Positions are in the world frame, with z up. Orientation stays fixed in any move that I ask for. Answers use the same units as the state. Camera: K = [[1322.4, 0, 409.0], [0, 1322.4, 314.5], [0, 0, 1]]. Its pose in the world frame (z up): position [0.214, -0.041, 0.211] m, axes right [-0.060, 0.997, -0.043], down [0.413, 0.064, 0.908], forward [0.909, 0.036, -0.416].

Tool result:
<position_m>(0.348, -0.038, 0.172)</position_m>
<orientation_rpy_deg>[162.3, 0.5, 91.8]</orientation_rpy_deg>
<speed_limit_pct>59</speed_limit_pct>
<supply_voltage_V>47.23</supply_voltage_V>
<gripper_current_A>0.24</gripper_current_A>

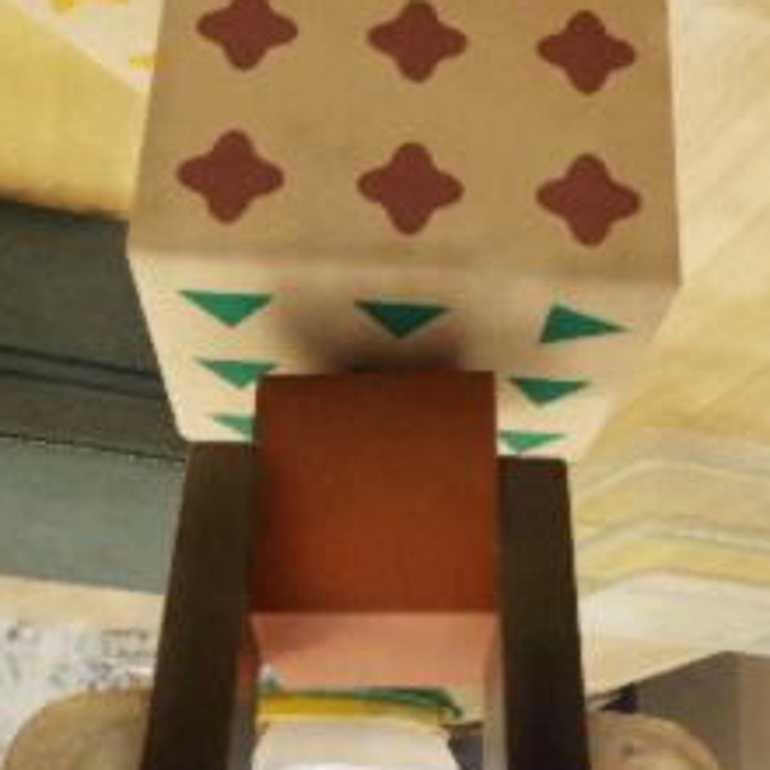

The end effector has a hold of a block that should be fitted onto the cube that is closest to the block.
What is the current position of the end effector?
(0.348, -0.038, 0.172)

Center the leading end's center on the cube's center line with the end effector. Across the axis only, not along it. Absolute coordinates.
(0.349, -0.038, 0.172)

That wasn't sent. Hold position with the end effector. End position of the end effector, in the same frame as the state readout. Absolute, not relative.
(0.348, -0.038, 0.172)
